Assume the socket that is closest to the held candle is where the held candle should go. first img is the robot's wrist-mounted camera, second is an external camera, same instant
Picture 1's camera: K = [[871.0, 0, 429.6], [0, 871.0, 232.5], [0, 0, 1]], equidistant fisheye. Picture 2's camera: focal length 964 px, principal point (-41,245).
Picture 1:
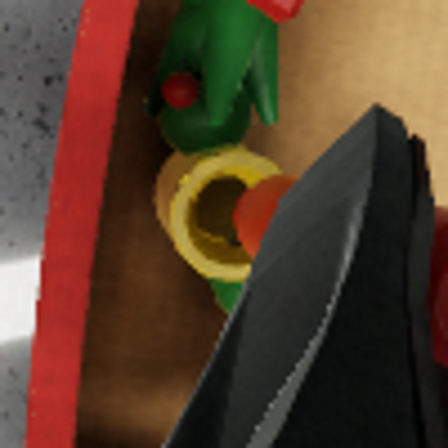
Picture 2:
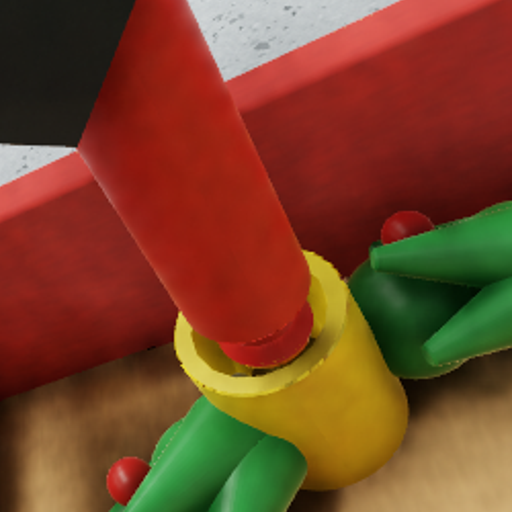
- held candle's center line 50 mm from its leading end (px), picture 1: (373,255)
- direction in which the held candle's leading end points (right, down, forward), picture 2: [0.50, 0.59, 0.64]
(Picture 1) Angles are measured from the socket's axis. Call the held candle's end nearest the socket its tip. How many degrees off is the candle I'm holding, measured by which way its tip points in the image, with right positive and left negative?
-3°
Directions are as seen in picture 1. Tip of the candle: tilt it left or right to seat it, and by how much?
Right by 3°
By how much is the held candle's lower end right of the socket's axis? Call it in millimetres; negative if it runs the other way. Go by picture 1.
+5.0
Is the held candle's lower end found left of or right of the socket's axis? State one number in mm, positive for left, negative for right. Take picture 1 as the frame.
-5.0
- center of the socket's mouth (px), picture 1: (235,216)
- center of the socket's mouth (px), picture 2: (256,317)
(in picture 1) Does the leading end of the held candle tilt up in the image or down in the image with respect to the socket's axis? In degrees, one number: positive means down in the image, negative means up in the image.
+3
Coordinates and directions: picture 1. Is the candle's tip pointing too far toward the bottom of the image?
Yes
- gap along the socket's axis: 2.4 mm
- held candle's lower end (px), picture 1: (264,214)
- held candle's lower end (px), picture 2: (267,331)
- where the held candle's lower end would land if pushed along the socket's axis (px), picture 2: (274,341)
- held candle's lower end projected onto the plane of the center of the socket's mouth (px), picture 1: (261,212)
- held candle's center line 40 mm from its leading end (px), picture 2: (154,124)
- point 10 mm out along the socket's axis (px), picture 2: (227,274)
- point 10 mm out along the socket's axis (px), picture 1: (246,226)
